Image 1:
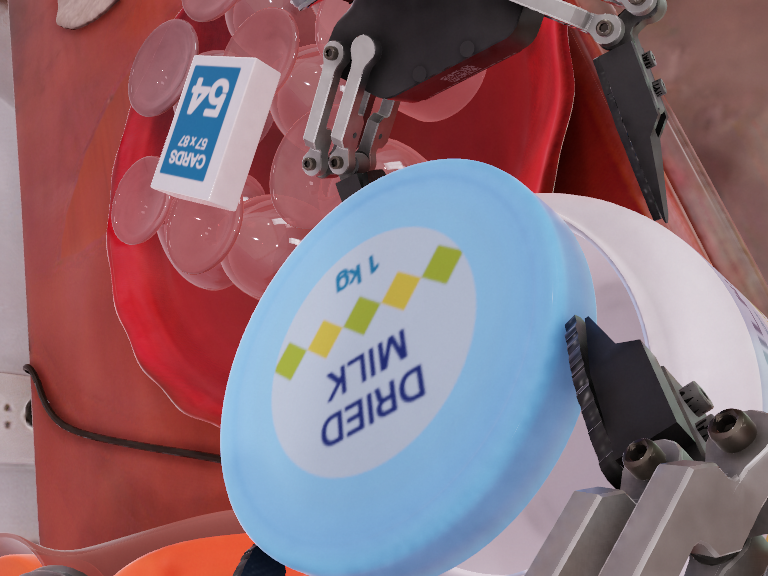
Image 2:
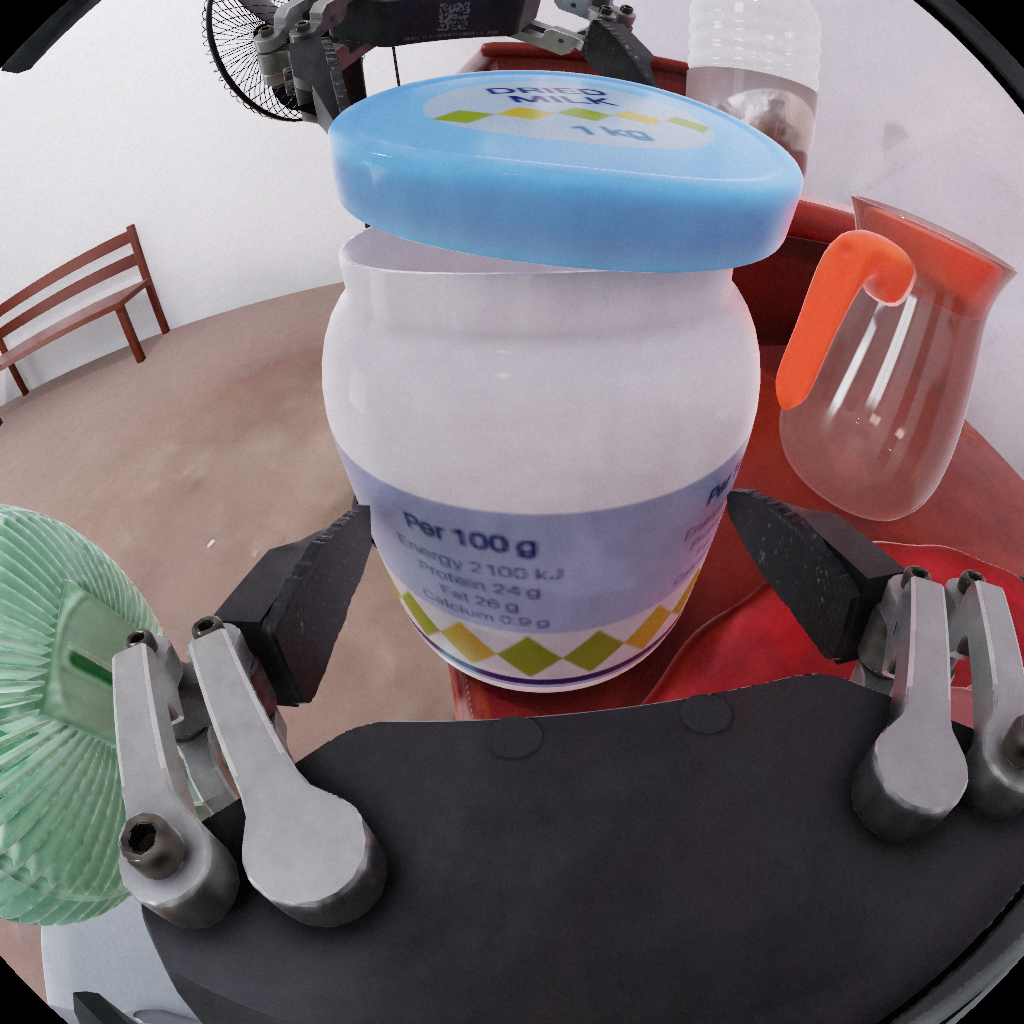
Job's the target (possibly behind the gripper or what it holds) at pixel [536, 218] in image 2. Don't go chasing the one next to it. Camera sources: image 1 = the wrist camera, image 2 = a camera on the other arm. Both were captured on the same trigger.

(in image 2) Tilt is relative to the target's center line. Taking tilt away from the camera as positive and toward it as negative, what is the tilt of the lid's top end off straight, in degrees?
-15.6°
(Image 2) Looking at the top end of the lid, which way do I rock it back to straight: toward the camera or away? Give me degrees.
Away from the camera, 15.6°
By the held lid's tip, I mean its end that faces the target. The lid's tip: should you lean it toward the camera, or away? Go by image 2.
toward
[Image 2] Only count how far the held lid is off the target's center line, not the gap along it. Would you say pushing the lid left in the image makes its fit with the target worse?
No
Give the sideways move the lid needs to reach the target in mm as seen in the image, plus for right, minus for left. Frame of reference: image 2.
-8.5 mm
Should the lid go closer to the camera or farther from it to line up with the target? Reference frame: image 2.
Farther
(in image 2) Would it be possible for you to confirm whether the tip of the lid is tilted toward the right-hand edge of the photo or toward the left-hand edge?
It is tilted toward the left-hand edge.
